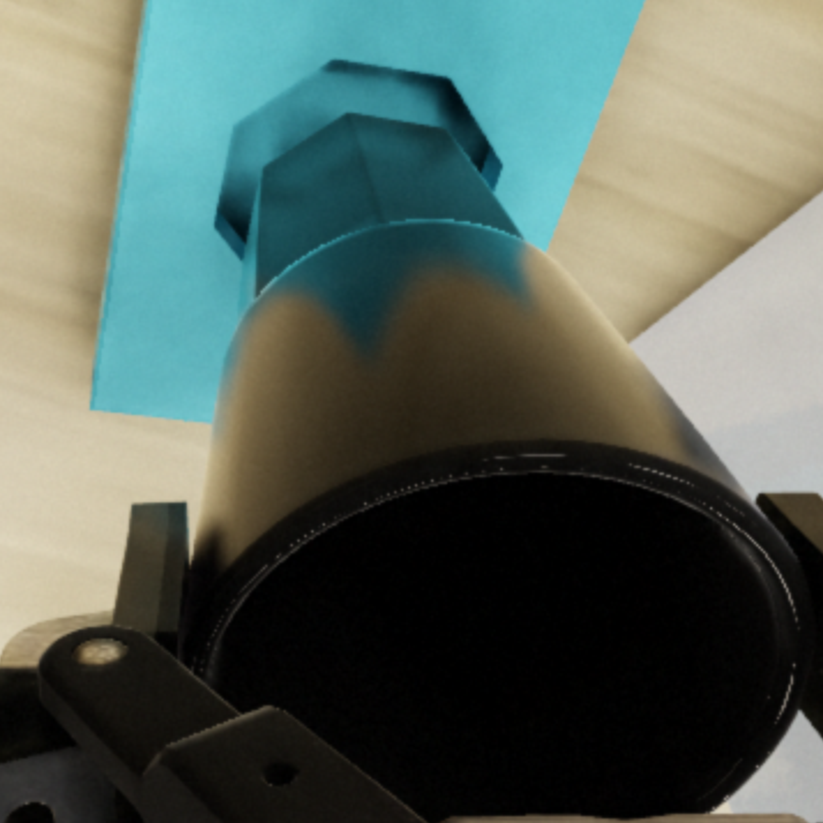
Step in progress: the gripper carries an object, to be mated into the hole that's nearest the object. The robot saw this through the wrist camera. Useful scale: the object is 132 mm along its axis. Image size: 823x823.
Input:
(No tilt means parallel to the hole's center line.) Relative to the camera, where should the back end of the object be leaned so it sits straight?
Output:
Away from the camera
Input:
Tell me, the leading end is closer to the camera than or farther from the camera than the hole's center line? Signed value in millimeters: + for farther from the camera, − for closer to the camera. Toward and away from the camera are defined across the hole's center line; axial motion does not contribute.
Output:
+6.7
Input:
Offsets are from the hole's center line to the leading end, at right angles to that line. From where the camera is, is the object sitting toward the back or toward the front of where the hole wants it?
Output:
back
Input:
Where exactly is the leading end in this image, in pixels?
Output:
(367, 229)
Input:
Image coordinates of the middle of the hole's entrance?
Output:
(356, 196)
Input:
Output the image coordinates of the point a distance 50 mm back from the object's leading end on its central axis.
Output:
(400, 353)
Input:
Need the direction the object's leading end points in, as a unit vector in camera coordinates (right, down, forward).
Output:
[-0.02, -0.55, 0.83]
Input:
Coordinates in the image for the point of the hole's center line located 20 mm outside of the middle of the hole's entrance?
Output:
(369, 244)
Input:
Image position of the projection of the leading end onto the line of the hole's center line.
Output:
(358, 203)
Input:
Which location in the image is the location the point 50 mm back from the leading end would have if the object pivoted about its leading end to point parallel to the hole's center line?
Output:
(405, 369)
